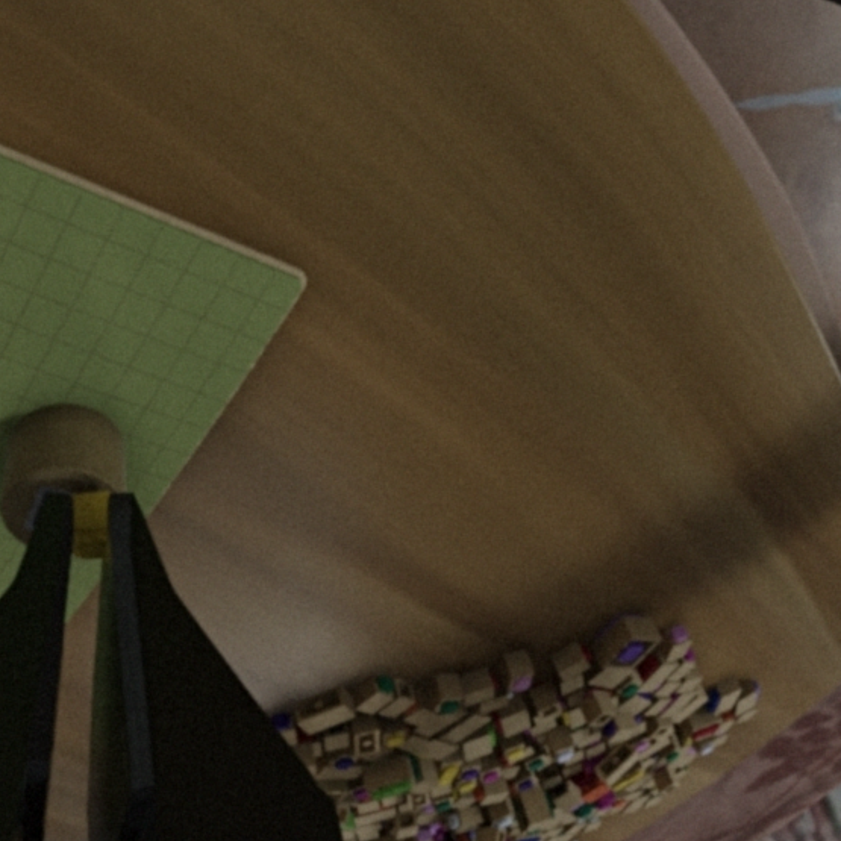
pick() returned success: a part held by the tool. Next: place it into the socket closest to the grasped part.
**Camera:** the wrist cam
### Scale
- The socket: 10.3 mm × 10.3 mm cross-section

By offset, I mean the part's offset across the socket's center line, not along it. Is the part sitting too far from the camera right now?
No
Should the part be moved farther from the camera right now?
Yes
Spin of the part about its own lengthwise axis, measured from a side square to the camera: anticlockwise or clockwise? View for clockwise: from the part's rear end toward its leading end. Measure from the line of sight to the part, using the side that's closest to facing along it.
Anticlockwise
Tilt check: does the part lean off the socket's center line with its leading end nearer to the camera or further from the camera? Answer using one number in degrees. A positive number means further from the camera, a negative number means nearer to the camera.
0
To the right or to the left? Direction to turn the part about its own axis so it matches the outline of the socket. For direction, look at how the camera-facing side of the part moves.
Right
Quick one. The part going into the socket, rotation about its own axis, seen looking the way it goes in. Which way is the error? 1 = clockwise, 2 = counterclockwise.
2
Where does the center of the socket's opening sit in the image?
(63, 514)
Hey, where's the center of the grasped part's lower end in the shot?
(93, 506)
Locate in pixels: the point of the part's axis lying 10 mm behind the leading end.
(92, 544)
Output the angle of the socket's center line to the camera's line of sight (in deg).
46
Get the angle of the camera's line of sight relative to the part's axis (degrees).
45
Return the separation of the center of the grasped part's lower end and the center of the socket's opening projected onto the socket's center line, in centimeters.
0.22
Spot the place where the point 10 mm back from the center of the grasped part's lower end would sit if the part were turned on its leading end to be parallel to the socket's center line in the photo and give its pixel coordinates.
(92, 544)
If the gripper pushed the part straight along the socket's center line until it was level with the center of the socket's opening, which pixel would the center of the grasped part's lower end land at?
(93, 499)
